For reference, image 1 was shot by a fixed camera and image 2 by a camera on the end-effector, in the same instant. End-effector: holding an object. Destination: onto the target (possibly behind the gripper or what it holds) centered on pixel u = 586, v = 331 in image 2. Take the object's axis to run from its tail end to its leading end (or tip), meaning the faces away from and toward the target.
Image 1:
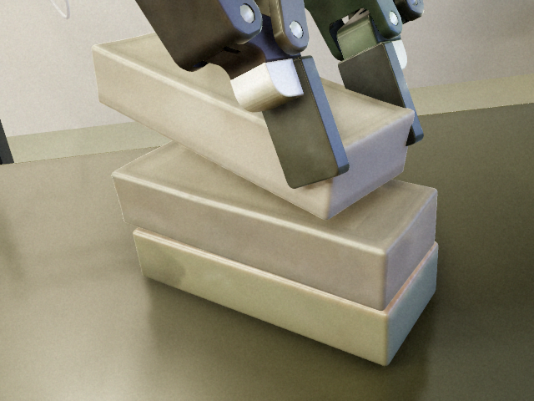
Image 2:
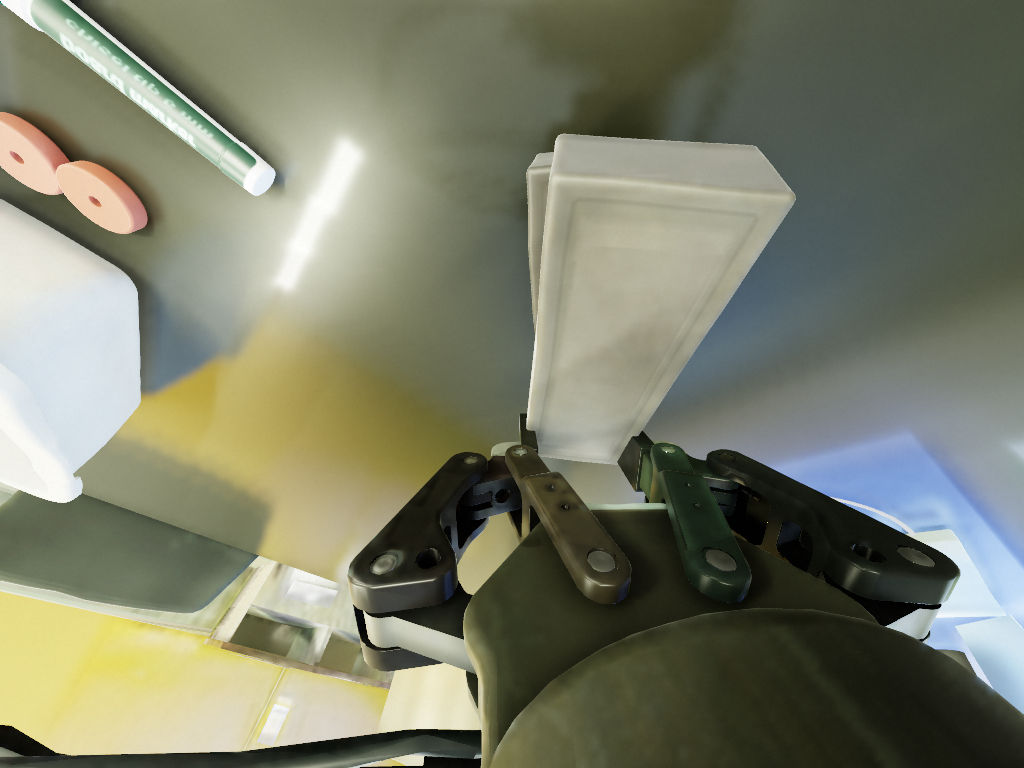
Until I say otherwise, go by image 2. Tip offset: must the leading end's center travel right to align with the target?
No
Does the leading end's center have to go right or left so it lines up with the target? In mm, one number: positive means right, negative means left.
-4.1
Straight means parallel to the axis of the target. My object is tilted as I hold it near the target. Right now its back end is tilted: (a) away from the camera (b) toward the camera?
a
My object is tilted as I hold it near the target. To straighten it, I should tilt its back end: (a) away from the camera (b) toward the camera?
b
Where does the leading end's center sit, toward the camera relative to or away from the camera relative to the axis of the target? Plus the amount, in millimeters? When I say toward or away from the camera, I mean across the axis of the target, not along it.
Toward, 11.4 mm
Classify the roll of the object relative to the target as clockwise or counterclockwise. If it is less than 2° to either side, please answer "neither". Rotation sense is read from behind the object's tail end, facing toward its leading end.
Clockwise
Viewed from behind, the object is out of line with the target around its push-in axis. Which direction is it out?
Clockwise
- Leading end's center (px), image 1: [238, 135]
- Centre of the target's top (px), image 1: [261, 180]
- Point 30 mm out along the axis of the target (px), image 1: [253, 110]
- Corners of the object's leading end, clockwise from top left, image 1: [97, 103], [180, 77], [404, 173], [326, 223]
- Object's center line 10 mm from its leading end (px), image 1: [239, 113]
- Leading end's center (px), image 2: [596, 331]
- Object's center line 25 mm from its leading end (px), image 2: [600, 381]
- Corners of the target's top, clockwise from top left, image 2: [521, 168], [680, 155], [624, 425], [539, 420]
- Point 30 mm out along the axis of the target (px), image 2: [586, 376]
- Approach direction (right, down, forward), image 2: [0.16, -0.70, 0.70]
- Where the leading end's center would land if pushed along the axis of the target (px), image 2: [595, 309]
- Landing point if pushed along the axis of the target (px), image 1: [242, 171]
